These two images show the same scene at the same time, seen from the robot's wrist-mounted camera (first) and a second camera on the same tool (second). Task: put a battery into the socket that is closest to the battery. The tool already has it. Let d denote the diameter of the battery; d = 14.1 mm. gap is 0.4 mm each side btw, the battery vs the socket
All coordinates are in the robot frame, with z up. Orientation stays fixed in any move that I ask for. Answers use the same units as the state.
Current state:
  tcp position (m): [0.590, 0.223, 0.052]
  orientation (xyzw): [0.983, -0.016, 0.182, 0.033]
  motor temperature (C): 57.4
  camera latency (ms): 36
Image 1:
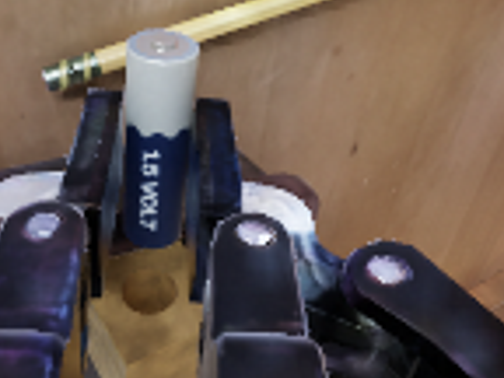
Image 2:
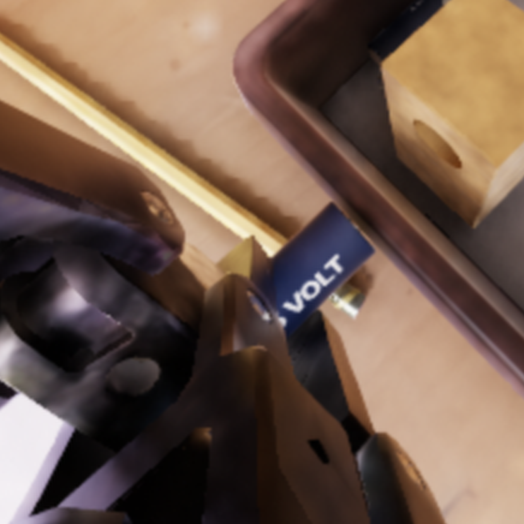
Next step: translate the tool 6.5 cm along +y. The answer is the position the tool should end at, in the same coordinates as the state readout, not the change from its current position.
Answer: [0.590, 0.288, 0.052]
